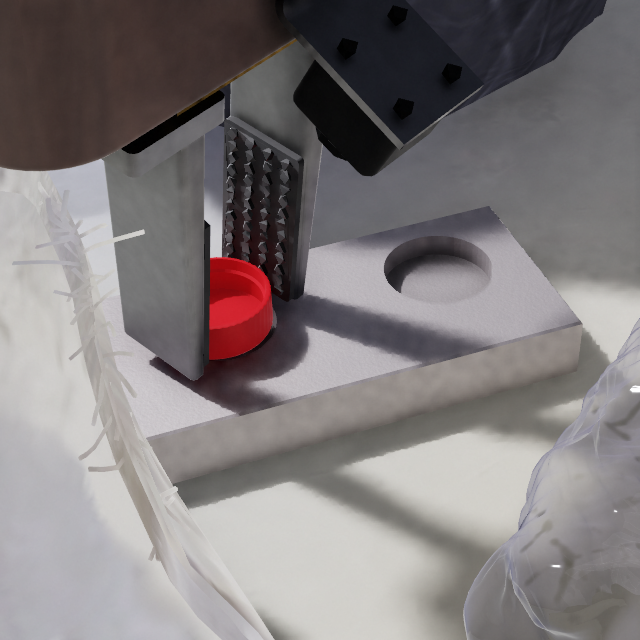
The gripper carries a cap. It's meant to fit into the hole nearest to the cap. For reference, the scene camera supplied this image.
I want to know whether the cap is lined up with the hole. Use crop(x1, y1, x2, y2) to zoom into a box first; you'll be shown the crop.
crop(100, 230, 330, 460)
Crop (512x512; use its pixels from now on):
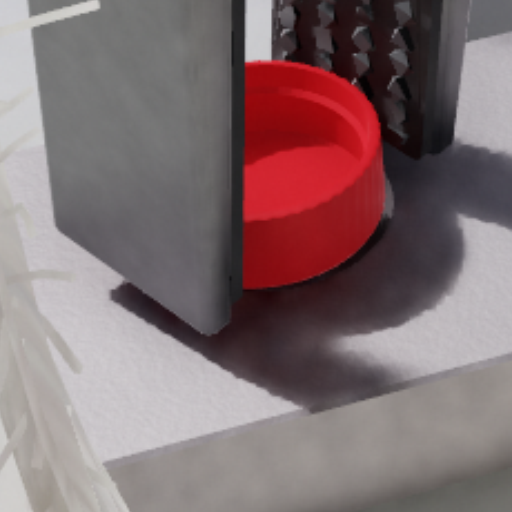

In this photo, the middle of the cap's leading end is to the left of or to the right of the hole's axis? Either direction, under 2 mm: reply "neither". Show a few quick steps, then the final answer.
Lower end at (261, 209), hole at (267, 207)
Gap along the axis ≈ 2.9 mm
Pushed straight in, it lands at (263, 227)
Its miss has a component of 5.9 px left
Scale that way ≈ 8.16 px/mm
Offset = 5.9 / 8.16 = 0.7 mm
Answer: neither

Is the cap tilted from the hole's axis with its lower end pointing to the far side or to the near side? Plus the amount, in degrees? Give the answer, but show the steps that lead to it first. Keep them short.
If it were straight, the cap would be seen about 50° from end-on
It's seen about 50° from end-on
Its tail end leans 50 - 50 = 0°
Answer: 0°

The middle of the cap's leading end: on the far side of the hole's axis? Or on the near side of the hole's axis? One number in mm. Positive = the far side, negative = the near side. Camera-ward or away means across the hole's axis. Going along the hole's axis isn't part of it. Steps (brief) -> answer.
Lower end at (261, 209), hole at (267, 207)
Gap along the axis ≈ 2.9 mm
Pushed straight in, it lands at (263, 227)
Its miss has a component of 19.3 px to the near side
Scale that way ≈ 5.27 px/mm
Offset = 19.3 / 5.27 = 3.7 mm
Answer: -3.7

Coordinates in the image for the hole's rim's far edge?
(258, 129)

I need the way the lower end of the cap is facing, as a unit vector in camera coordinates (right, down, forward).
[0.04, 0.76, 0.65]

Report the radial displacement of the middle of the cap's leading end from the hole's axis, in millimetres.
3.7 mm
